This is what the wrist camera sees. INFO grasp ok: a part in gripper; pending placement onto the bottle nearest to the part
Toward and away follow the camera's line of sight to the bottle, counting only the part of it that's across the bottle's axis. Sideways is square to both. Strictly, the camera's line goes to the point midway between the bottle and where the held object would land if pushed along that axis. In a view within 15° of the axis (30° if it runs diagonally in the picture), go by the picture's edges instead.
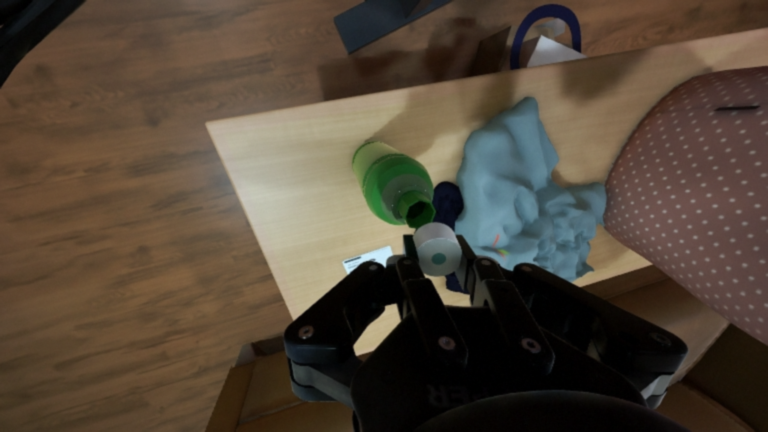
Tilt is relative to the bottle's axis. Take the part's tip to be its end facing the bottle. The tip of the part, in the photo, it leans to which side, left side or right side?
right
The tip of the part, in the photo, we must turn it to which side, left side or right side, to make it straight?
left
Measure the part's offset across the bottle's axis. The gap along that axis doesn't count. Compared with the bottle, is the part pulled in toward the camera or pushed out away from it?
Pushed out
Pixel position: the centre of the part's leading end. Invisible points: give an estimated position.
(433, 240)
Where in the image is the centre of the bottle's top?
(420, 214)
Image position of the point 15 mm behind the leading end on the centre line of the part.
(437, 253)
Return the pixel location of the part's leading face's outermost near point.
(421, 225)
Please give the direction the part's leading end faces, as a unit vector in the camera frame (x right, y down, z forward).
[0.02, -0.46, 0.89]
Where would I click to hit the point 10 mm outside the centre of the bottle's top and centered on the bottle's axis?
(425, 220)
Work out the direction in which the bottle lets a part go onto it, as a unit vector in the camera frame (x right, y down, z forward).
[-0.21, -0.39, 0.90]
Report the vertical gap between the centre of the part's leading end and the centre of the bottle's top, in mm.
15.8 mm
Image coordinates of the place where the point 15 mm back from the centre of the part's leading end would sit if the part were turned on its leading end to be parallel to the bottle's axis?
(442, 251)
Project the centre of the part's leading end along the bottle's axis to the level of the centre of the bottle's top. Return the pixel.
(425, 230)
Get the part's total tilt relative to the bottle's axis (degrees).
14°
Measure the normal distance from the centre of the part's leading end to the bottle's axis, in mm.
14.5 mm
